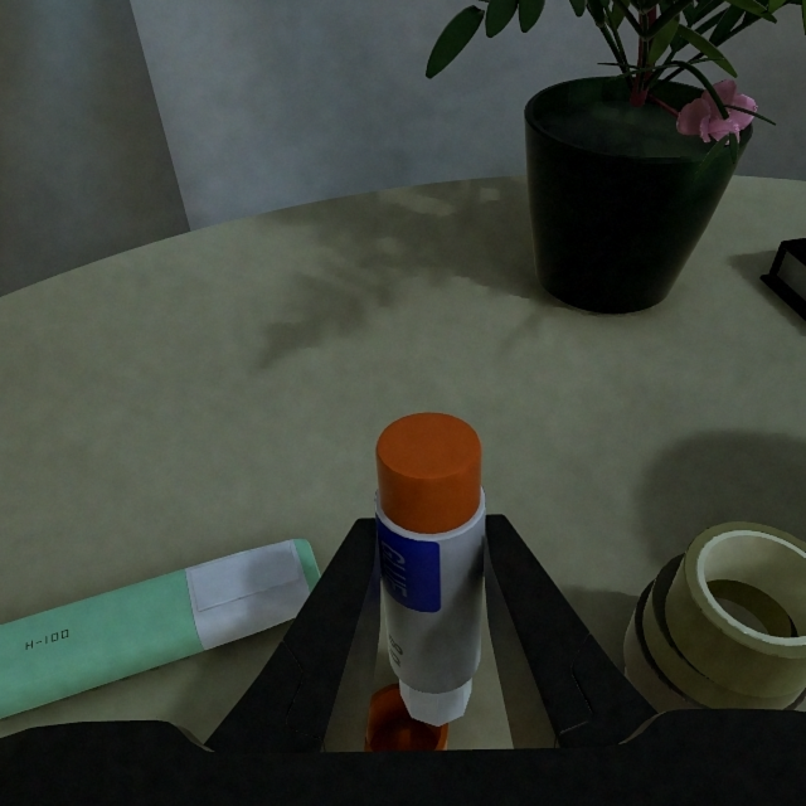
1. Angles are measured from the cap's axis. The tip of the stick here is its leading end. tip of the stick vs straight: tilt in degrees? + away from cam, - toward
-6°

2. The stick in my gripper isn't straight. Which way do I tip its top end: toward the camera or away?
Toward the camera.

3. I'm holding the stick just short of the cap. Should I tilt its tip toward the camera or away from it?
Away from the camera.

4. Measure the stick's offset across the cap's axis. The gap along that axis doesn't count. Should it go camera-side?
Yes.

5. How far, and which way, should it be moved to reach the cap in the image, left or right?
7.7 mm left

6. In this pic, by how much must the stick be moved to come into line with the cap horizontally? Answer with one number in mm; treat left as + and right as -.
+7.7 mm

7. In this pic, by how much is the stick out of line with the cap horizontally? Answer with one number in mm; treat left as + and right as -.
-7.7 mm

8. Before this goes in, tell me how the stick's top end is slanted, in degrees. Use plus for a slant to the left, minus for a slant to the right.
+2°

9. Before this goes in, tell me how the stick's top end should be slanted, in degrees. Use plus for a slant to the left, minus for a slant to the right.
-2°

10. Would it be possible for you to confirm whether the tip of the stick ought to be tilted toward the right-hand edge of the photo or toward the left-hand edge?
It ought to be tilted toward the left-hand edge.
